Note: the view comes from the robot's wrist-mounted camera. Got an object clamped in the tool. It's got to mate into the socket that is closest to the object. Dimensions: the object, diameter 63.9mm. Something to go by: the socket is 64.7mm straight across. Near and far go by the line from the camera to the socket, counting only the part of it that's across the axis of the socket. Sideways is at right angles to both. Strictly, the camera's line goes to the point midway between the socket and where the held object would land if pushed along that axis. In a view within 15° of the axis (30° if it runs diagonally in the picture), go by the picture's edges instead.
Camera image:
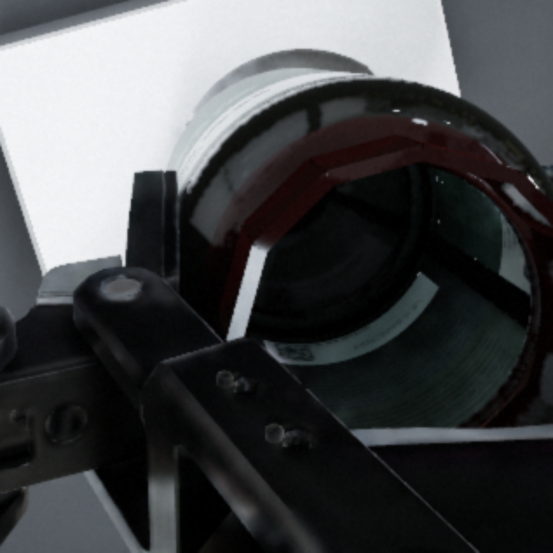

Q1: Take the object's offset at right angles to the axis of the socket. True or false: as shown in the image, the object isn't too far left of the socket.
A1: False
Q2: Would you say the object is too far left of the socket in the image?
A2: Yes
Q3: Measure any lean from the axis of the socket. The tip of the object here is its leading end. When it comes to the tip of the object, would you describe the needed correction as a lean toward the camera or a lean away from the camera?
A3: Toward
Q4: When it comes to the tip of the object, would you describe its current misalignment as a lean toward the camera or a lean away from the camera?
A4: Away
